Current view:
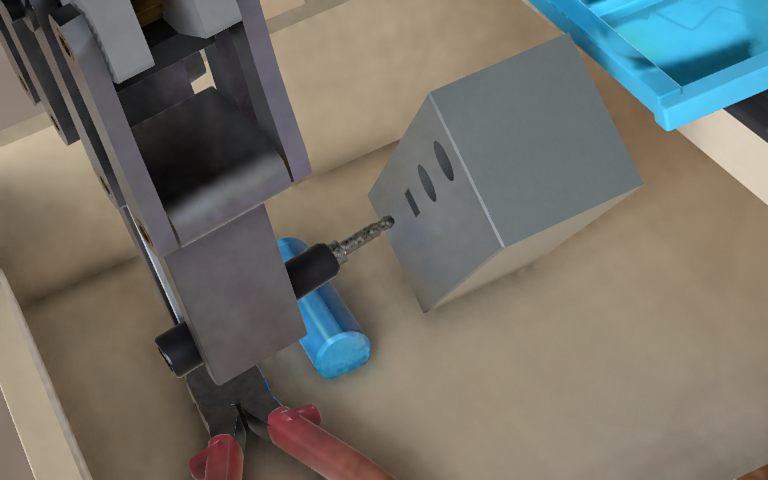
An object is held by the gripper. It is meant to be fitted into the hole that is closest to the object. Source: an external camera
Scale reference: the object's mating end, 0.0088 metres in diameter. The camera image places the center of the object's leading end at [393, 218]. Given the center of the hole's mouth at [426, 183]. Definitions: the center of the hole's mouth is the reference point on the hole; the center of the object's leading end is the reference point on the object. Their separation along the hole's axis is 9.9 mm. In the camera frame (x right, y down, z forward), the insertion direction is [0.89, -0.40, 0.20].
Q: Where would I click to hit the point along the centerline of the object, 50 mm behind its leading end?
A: [209, 331]
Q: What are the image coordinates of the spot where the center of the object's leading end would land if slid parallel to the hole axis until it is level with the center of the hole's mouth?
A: [431, 201]
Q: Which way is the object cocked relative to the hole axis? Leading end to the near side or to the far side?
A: Far side
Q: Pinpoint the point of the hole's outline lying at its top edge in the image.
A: [418, 164]
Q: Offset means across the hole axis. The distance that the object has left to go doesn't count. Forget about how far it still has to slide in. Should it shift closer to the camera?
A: Yes
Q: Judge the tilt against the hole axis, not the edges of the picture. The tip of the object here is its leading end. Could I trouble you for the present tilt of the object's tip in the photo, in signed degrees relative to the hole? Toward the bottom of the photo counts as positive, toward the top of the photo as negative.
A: -7°
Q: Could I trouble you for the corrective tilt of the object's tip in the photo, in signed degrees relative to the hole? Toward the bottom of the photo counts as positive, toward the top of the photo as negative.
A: +7°
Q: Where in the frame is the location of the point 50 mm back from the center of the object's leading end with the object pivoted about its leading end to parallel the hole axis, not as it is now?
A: [195, 306]
